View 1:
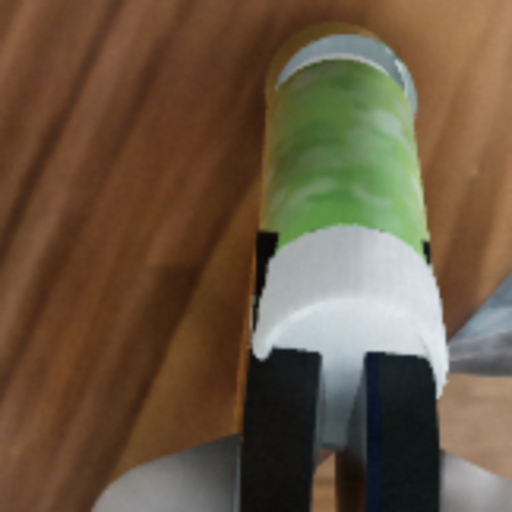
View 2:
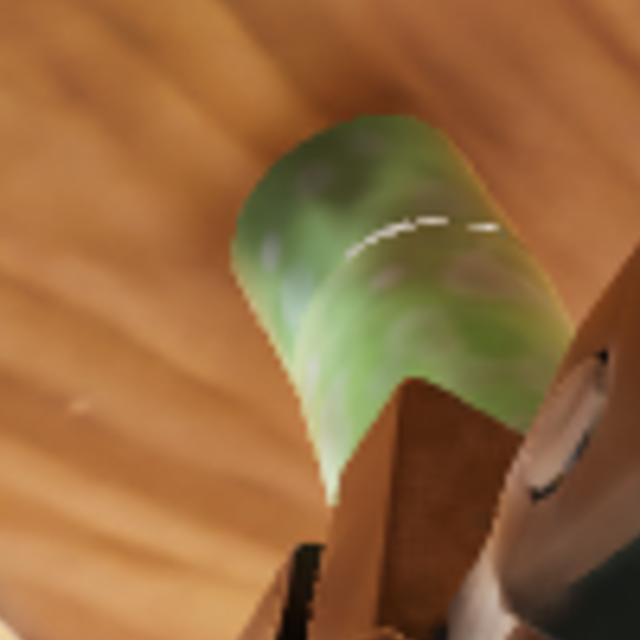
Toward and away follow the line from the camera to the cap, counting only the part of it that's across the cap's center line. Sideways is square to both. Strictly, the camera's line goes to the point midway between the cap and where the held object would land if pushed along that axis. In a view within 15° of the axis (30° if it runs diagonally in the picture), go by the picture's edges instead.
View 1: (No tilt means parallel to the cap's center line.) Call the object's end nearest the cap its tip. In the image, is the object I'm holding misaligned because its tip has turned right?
Yes

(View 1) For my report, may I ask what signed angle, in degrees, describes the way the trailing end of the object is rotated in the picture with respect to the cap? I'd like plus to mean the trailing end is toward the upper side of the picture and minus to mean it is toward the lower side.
-17°

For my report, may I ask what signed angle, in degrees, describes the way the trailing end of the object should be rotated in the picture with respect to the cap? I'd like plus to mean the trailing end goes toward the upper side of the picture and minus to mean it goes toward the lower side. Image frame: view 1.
+17°

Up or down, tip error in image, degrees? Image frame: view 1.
Up 17°
